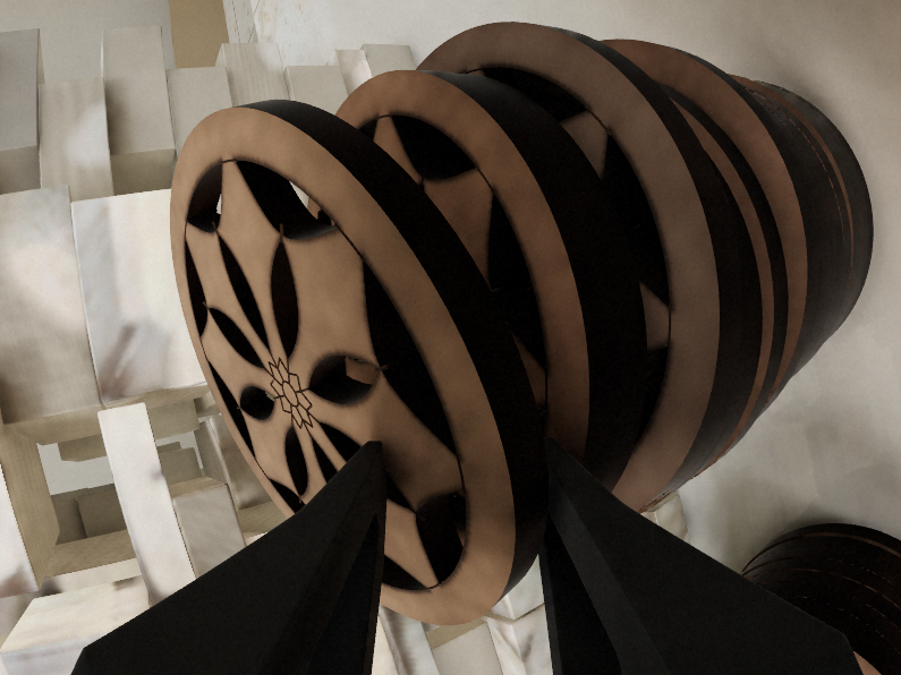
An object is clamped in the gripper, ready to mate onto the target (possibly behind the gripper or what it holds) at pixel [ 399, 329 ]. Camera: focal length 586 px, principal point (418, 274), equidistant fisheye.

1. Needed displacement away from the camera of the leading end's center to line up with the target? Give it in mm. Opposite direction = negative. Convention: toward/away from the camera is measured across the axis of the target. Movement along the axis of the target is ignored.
1

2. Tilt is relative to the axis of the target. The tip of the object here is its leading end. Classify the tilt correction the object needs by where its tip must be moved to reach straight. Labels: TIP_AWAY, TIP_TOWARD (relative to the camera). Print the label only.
TIP_TOWARD

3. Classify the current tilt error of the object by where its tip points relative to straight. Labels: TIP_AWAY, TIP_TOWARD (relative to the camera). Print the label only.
TIP_AWAY

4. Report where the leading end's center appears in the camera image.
(322, 377)

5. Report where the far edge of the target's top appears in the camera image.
(318, 352)

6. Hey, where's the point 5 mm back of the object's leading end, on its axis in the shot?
(305, 386)

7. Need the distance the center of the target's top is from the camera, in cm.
15.8 cm

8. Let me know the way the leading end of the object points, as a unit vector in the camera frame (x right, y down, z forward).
[0.72, -0.32, 0.62]

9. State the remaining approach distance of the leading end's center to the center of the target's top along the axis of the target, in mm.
25 mm

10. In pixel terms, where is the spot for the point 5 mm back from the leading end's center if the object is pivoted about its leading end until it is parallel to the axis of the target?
(303, 382)

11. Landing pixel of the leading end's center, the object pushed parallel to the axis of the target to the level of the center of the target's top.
(408, 356)
